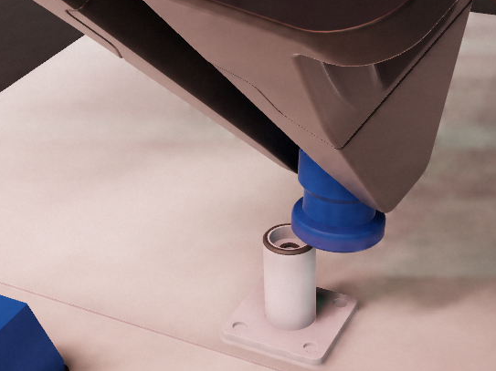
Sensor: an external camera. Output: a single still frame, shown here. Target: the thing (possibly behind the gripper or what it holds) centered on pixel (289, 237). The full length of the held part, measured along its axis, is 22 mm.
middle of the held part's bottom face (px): (337, 229)
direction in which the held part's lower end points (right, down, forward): [0.01, 0.90, 0.43]
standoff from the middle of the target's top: 2 mm
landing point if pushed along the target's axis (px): (337, 238)
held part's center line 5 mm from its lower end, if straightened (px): (337, 202)
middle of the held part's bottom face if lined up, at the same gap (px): (289, 228)
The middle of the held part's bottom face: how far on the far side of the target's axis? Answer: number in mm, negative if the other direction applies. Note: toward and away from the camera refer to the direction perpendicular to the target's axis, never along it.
0
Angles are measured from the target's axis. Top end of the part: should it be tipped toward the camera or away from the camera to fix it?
toward
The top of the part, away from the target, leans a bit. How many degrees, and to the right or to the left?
4° to the right
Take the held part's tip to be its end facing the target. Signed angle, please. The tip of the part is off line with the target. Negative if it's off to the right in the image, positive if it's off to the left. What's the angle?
4°
